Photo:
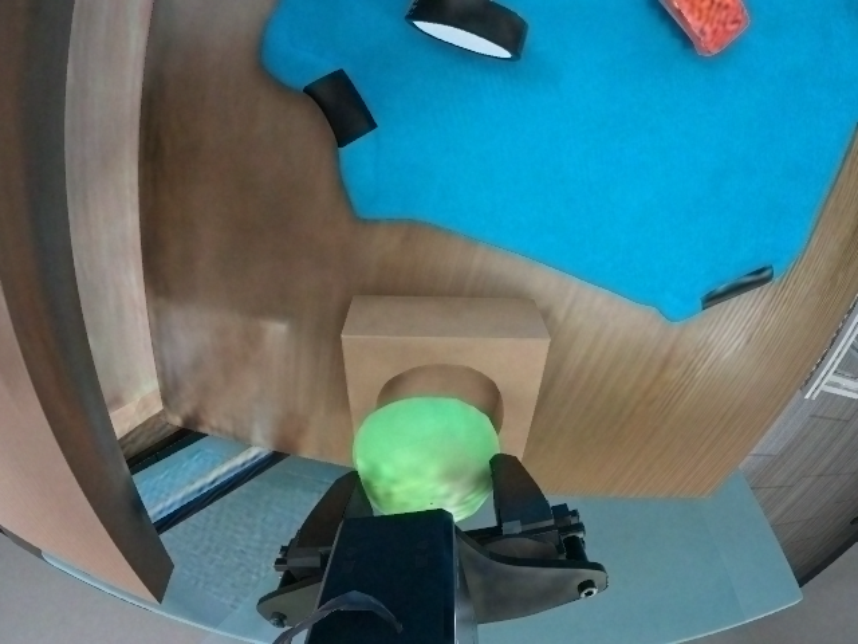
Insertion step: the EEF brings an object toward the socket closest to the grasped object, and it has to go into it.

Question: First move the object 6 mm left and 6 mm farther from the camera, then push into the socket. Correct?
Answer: Not yet. That move goes the wrong way. Swing the object's tail end 6° farther from the camera, pivoting on its leading end. Shift the object 6 mm right and 6 mm farther from the camera. Then guide it straight in.
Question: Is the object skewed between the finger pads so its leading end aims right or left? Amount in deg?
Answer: left, 1°
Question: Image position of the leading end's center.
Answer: (427, 455)
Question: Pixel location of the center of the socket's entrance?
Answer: (441, 416)
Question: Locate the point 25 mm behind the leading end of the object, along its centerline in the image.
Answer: (429, 499)
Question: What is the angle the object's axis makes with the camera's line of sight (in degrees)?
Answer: 44°
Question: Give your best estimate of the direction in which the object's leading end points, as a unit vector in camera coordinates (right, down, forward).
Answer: [-0.03, -0.43, 0.90]
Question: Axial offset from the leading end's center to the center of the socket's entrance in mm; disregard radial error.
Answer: 29 mm
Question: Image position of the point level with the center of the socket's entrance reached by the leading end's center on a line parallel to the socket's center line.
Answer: (428, 408)
